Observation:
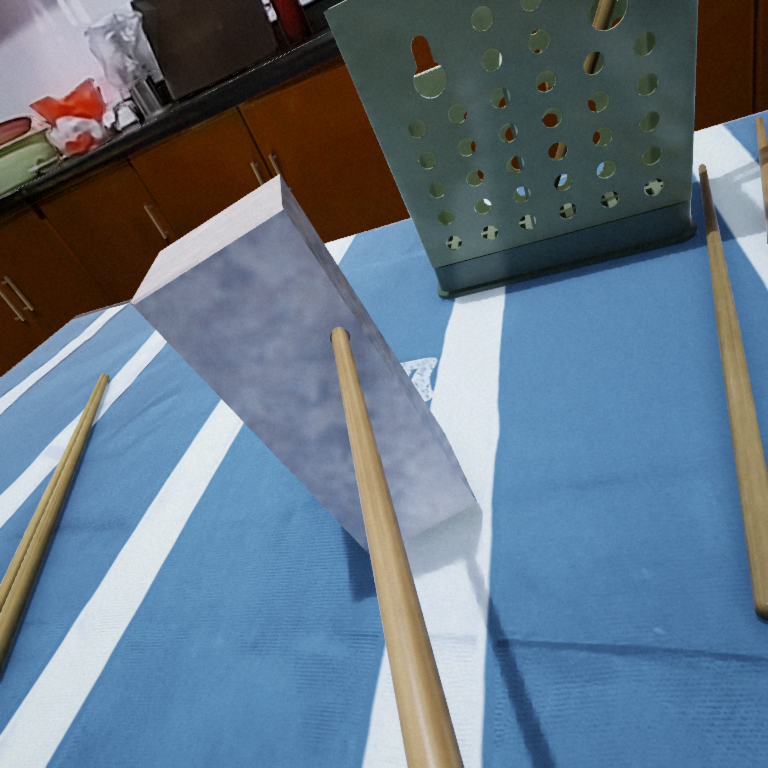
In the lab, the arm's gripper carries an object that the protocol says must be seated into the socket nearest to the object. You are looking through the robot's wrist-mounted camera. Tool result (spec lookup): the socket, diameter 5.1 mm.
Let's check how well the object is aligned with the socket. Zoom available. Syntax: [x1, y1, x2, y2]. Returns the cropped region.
[280, 290, 400, 410]
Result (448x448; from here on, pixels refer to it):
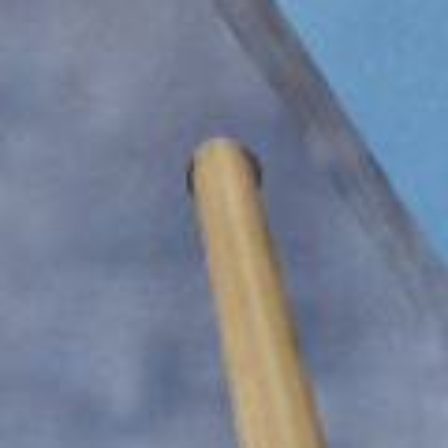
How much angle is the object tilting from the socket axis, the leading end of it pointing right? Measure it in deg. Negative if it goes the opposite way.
+1
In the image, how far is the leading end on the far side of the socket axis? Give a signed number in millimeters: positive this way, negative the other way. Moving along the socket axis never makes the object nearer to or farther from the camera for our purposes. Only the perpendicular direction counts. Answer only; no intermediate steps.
-3.2
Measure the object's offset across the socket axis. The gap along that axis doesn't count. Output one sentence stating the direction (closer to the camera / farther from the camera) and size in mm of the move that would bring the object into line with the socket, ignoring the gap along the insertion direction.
Move it 3.2 mm farther from the camera.
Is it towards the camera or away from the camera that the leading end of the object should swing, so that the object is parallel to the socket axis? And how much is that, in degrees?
3° away
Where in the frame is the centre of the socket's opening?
(224, 177)
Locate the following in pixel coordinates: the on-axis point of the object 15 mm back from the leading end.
(246, 280)
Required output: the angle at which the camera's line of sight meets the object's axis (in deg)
30
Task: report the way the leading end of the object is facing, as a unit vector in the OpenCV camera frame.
[-0.18, -0.57, 0.80]
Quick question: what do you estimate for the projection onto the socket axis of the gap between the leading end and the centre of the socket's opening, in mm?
2.8
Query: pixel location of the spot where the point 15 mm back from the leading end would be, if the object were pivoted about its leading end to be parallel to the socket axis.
(246, 267)
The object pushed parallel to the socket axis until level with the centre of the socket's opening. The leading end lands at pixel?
(213, 135)
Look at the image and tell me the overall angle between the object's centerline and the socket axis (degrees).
3
